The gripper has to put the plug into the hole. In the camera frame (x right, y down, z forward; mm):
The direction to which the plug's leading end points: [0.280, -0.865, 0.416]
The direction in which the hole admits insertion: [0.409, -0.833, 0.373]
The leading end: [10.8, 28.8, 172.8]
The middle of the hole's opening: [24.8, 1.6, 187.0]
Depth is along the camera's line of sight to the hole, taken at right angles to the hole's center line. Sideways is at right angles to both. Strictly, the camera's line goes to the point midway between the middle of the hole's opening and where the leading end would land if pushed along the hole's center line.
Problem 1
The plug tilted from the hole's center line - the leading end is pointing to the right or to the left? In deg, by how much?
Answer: Left, 8°
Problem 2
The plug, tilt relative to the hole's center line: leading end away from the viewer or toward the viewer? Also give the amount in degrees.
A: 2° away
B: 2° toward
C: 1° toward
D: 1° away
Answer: A
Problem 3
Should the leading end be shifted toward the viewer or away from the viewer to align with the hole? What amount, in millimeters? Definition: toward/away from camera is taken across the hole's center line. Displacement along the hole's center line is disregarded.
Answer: Away, 1.8 mm
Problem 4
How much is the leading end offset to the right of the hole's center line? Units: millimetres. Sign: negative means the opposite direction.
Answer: -0.4
